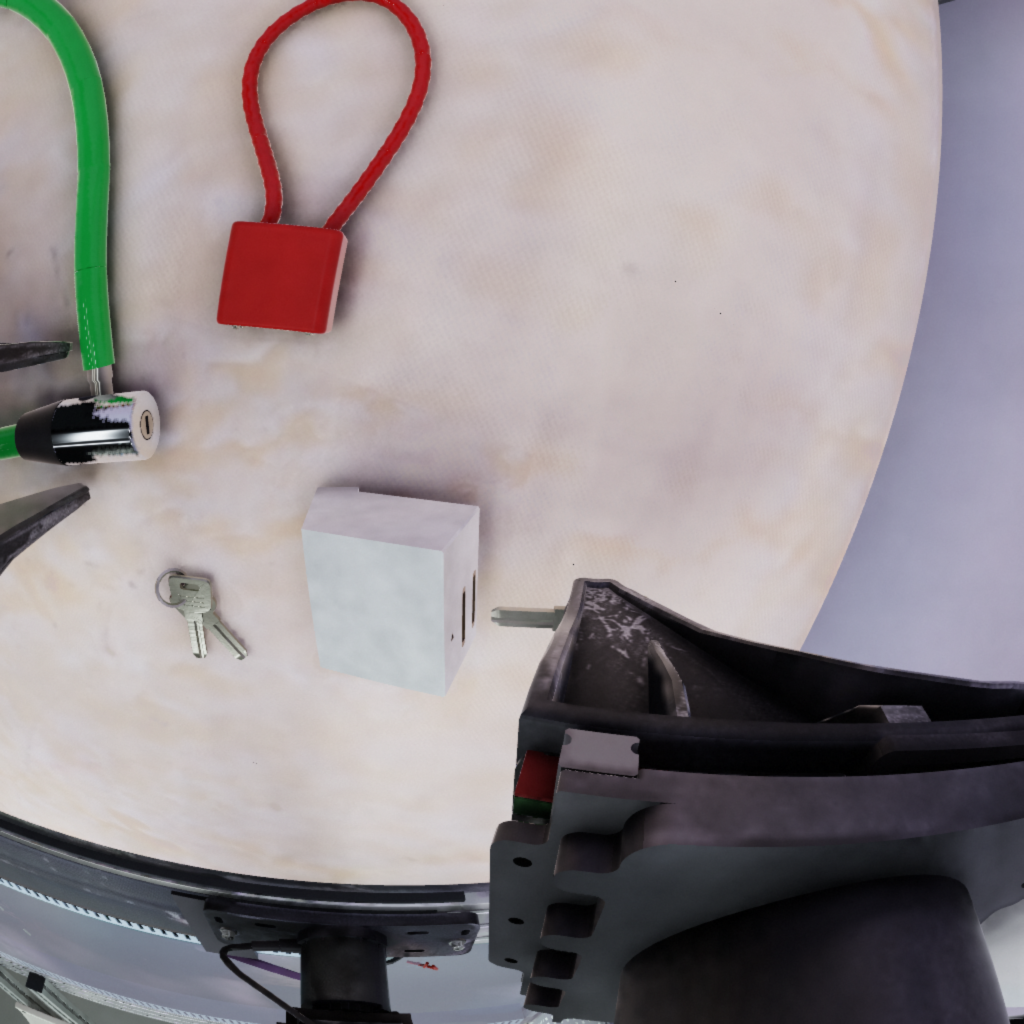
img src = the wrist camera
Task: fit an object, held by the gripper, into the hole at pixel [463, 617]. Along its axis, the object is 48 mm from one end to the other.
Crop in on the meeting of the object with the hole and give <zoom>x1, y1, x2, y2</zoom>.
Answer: <zoom>420, 550, 570, 700</zoom>
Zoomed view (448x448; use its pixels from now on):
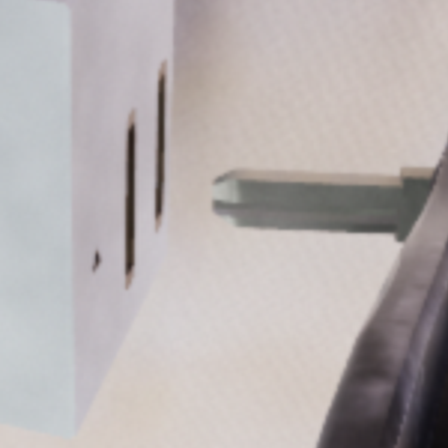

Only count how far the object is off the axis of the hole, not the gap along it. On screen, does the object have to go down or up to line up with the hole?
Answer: Down

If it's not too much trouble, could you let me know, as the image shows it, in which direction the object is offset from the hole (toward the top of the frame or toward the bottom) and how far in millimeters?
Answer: Toward the top of the frame, 1.9 mm

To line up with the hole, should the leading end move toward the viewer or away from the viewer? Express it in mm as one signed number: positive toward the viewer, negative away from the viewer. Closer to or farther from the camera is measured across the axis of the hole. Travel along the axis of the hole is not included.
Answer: -8.0

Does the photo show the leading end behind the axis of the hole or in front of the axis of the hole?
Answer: in front

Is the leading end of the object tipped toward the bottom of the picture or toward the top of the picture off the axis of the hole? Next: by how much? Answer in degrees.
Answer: down, 6°

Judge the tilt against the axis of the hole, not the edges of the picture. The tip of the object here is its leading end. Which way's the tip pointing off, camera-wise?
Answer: Toward the camera.

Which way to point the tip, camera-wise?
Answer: Away from the camera.
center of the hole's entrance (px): [130, 201]
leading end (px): [213, 196]
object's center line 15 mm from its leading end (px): [366, 203]
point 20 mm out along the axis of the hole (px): [319, 232]
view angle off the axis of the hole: 76°
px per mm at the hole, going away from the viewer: 2.3
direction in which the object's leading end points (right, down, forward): [-1.00, -0.05, 0.01]
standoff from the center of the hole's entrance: 10.1 mm
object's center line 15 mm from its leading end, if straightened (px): [364, 220]
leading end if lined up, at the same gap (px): [224, 217]
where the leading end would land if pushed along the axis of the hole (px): [114, 180]
